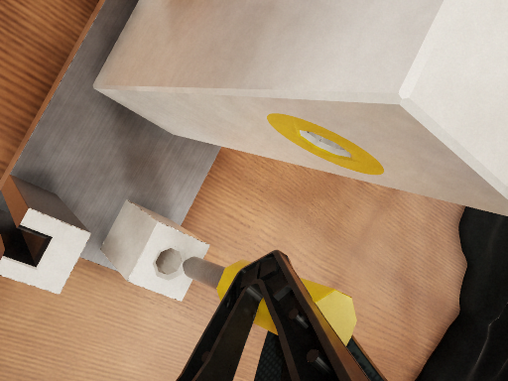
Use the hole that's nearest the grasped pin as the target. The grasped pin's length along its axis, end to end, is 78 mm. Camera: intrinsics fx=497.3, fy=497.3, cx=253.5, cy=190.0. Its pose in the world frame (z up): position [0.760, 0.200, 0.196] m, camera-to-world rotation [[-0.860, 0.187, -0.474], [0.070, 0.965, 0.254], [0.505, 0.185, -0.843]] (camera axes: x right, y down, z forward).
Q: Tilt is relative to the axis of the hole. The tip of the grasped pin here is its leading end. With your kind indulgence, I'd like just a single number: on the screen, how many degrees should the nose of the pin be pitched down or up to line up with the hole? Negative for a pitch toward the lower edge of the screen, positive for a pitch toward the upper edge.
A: +7°

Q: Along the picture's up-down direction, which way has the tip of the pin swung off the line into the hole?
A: Downward

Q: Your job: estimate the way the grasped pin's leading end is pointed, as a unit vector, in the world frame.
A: [0.09, 0.11, -0.99]

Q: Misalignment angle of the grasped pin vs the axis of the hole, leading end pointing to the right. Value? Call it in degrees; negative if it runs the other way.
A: -4

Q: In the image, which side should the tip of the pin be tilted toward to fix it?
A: Right

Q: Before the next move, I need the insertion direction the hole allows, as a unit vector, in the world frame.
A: [0.00, 0.00, -1.00]

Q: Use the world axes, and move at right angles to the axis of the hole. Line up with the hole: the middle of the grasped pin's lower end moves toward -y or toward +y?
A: -y

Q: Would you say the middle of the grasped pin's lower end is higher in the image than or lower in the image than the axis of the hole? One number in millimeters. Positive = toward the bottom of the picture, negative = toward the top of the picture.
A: 1

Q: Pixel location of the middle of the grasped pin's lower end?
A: (187, 264)

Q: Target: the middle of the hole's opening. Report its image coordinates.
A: (170, 262)

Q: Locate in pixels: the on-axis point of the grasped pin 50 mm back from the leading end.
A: (265, 296)

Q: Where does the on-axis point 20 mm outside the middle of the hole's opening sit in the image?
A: (192, 281)

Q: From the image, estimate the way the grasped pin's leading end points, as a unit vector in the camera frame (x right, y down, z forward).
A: [-0.57, -0.06, 0.82]

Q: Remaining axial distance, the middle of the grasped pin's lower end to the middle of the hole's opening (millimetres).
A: 2 mm

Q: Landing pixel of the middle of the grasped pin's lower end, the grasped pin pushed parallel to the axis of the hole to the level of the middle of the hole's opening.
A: (185, 263)

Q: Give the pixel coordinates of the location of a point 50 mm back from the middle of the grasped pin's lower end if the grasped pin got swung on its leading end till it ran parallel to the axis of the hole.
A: (255, 318)
